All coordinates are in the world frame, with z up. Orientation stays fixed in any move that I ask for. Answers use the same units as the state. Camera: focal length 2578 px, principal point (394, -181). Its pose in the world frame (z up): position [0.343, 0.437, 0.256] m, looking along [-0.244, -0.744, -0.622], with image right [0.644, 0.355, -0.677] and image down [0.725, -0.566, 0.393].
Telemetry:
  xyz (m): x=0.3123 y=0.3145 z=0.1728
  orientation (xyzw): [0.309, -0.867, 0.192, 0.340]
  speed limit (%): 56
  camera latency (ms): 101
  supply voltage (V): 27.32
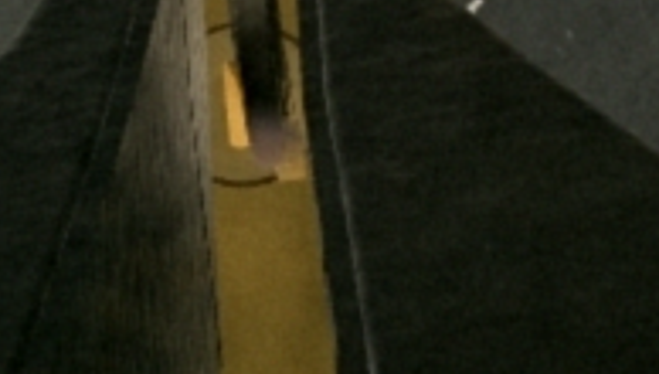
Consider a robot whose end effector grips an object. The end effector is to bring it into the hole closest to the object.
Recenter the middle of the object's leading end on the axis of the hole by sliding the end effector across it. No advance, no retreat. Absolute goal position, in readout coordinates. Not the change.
x=0.3052 y=0.3148 z=0.1722
